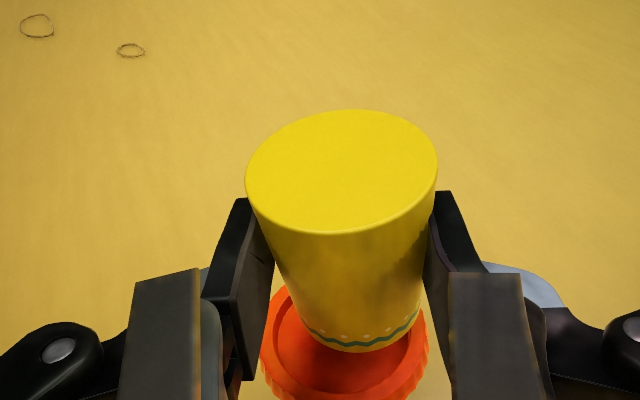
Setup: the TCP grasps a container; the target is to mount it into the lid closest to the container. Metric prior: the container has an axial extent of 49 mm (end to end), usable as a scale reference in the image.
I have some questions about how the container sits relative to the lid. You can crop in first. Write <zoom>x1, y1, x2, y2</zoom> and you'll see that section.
<zoom>230, 60, 570, 400</zoom>
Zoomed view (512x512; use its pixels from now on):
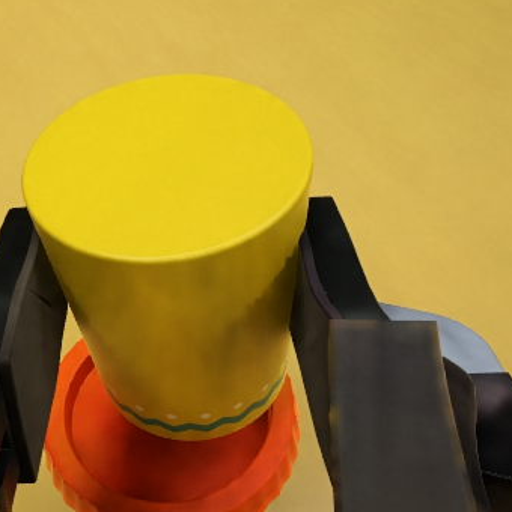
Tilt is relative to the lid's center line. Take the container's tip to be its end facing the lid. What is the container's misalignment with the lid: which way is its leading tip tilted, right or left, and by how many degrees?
Right, 1.6 degrees
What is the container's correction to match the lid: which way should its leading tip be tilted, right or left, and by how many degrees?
Left, 1.6 degrees
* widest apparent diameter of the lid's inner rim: 204 px
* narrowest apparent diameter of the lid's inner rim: 176 px
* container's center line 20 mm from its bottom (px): (183, 287)
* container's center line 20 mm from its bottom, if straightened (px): (186, 288)
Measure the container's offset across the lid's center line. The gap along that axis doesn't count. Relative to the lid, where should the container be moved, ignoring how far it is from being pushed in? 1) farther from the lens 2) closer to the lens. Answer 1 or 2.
2
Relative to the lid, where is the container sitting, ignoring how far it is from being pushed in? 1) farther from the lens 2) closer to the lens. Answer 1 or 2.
1
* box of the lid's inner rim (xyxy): [66, 320, 271, 501]
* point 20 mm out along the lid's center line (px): (157, 337)
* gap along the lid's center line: 7.6 mm
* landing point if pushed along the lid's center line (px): (195, 381)
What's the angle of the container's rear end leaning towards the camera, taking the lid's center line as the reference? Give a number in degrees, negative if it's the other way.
-0.7
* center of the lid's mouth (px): (166, 402)
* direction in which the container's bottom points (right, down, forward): [0.14, 0.73, 0.67]
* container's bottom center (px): (193, 358)
